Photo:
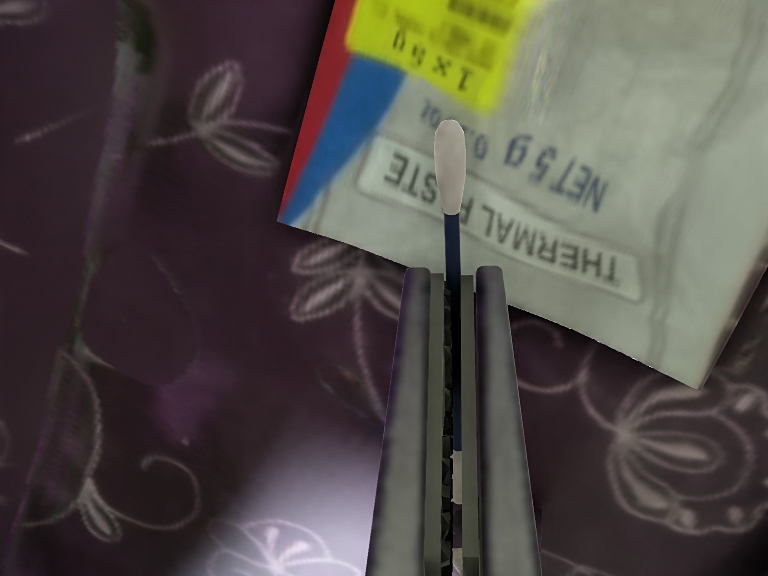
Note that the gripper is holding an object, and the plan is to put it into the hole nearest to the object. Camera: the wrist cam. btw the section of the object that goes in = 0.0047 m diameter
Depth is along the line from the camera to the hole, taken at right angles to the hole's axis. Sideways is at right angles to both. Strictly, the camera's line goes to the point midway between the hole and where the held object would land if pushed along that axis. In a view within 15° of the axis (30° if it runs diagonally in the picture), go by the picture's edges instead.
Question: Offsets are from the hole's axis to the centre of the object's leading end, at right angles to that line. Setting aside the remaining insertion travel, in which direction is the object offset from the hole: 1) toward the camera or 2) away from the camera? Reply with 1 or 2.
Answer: 2

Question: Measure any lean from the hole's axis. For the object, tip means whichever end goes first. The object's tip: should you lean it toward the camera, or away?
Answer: toward

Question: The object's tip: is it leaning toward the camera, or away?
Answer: away

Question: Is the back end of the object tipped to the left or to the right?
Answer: right

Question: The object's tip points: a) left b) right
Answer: a

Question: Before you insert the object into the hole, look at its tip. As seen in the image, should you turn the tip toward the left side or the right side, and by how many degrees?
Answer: The right side, 20 degrees
